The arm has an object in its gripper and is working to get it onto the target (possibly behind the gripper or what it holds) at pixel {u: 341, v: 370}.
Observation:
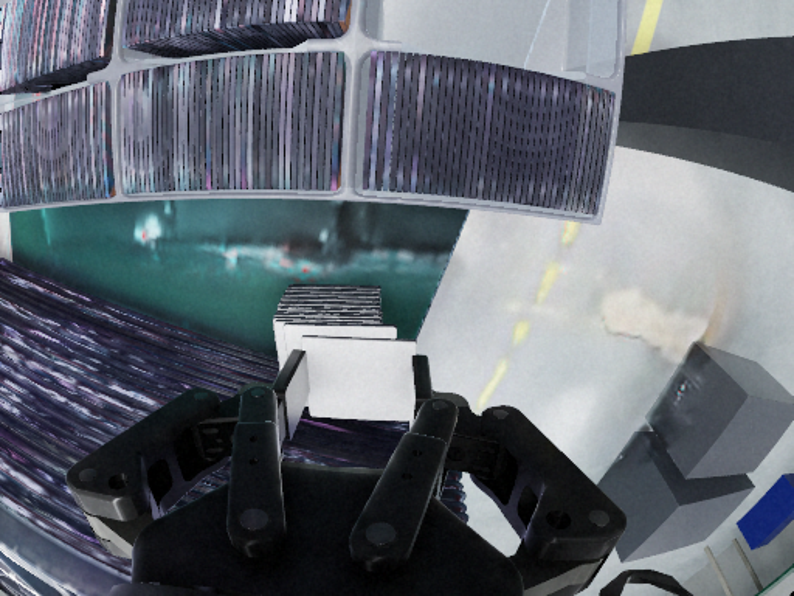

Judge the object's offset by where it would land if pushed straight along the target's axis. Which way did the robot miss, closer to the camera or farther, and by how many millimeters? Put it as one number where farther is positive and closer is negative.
+2.6 mm

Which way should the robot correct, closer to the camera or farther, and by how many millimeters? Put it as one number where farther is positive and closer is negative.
-2.6 mm

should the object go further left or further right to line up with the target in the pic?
further left

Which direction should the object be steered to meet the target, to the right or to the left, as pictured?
It should be steered to the left.
